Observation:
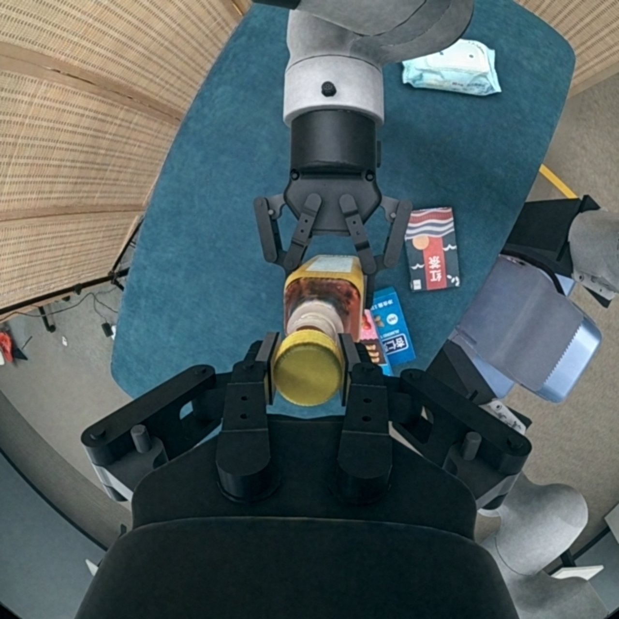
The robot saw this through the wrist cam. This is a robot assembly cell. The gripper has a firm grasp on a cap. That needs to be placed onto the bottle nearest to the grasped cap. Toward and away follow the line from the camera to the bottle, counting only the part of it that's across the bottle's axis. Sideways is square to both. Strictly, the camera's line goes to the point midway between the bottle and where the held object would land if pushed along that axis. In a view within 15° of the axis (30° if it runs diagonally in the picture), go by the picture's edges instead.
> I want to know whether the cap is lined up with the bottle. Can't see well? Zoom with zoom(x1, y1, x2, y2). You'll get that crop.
zoom(270, 290, 380, 400)
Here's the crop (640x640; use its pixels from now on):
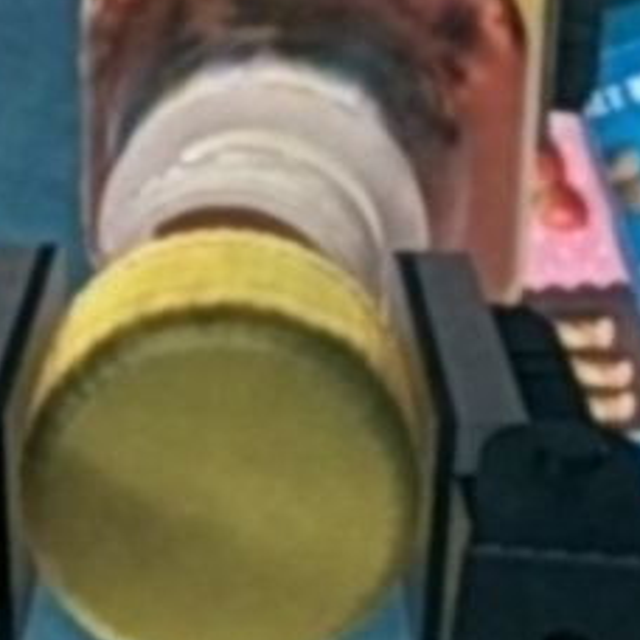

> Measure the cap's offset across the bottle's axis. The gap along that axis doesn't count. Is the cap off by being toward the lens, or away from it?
Away from the lens, 1.6 mm.

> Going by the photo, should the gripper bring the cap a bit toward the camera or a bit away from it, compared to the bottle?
A bit toward the camera, 1.6 mm.

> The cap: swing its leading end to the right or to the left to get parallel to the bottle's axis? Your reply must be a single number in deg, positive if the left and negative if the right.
-7

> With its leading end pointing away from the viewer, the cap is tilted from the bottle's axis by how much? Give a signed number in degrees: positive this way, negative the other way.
5

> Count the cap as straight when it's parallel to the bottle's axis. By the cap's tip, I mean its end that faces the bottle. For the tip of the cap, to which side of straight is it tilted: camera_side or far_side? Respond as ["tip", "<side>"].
["tip", "far_side"]

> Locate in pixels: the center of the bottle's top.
[230, 316]

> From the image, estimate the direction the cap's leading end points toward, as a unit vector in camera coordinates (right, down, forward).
[0.01, -0.23, 0.97]

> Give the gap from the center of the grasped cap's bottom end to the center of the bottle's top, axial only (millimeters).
12.8

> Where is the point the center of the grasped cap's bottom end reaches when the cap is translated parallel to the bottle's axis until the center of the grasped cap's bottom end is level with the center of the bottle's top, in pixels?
[246, 341]

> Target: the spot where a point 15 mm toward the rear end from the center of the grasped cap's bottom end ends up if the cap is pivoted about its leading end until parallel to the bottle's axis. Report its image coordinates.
[192, 480]

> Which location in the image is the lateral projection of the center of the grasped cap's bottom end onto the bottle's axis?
[206, 373]
